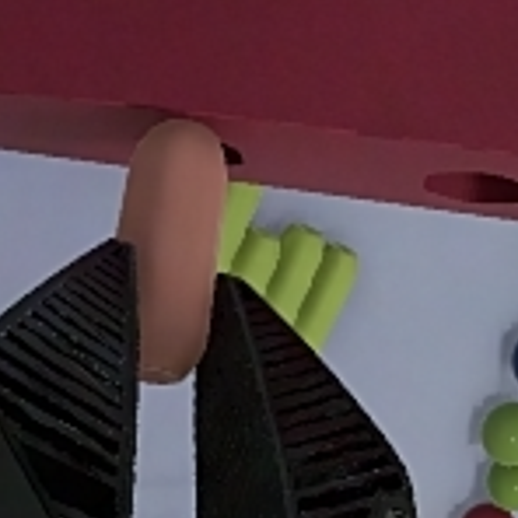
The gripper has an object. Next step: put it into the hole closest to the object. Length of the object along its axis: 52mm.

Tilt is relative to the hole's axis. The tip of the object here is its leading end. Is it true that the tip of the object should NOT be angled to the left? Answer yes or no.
yes
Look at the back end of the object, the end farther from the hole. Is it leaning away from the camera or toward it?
Toward it
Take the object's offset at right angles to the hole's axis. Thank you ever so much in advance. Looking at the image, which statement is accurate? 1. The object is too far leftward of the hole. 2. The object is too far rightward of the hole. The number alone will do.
1
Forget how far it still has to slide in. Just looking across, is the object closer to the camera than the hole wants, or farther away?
closer
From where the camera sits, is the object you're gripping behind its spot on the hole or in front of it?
In front
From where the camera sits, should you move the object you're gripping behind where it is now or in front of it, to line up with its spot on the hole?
Behind
